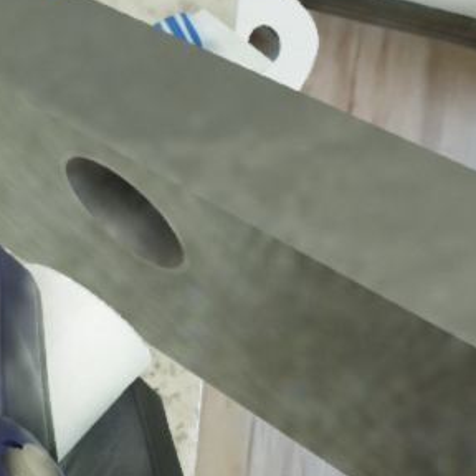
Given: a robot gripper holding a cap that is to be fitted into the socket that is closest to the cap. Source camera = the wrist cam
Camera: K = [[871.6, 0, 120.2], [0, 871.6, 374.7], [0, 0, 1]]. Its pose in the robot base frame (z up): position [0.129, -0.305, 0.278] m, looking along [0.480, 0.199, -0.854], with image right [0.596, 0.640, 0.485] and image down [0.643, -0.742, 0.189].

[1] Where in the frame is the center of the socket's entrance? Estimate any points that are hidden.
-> [123, 215]
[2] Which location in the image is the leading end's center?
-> [89, 312]
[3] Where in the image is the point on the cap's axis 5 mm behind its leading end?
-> [64, 344]
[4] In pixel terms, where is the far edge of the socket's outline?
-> [109, 233]
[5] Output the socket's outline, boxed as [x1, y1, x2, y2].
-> [65, 157, 183, 268]
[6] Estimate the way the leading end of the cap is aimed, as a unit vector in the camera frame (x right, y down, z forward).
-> [0.59, -0.79, 0.18]
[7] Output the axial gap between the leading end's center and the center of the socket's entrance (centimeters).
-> 1.4 cm
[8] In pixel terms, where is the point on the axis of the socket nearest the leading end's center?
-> [52, 293]
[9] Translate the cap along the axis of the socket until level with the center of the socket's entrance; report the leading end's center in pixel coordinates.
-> [163, 228]
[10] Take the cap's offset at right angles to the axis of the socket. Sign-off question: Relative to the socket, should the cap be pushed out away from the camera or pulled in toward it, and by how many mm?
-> Out away from the camera, 6 mm
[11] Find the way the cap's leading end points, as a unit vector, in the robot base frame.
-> [-0.07, 1.00, -0.02]
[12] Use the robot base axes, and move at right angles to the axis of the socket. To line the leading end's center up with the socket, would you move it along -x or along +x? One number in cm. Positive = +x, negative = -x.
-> -0.2
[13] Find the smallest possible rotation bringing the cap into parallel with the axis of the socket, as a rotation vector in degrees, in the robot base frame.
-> [1, 0, -4]
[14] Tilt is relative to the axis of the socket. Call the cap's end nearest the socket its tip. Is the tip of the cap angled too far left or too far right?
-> Too far left
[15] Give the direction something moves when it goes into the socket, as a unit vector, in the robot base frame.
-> [0.00, 1.00, 0.00]
